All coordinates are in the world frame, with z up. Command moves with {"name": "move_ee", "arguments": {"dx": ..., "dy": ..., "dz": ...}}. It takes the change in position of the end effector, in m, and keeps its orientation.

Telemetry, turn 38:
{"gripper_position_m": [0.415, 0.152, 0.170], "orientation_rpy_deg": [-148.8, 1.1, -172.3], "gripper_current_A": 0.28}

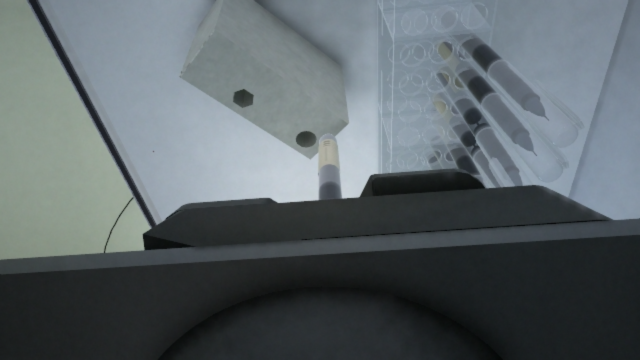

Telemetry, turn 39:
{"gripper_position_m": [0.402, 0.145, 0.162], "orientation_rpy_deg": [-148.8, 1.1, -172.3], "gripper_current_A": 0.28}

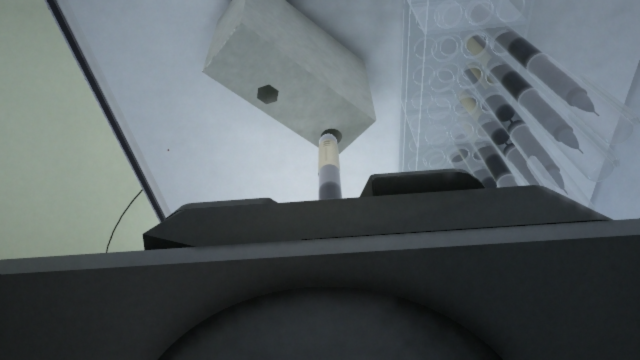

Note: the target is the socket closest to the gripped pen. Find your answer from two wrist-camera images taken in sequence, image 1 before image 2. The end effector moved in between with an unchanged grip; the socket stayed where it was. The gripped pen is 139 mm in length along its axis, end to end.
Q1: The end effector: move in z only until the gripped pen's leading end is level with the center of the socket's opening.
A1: {"name": "move_ee", "arguments": {"dx": 0.000, "dy": 0.000, "dz": -0.003}}
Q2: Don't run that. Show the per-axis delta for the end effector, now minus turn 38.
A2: [-0.013, -0.007, -0.008]
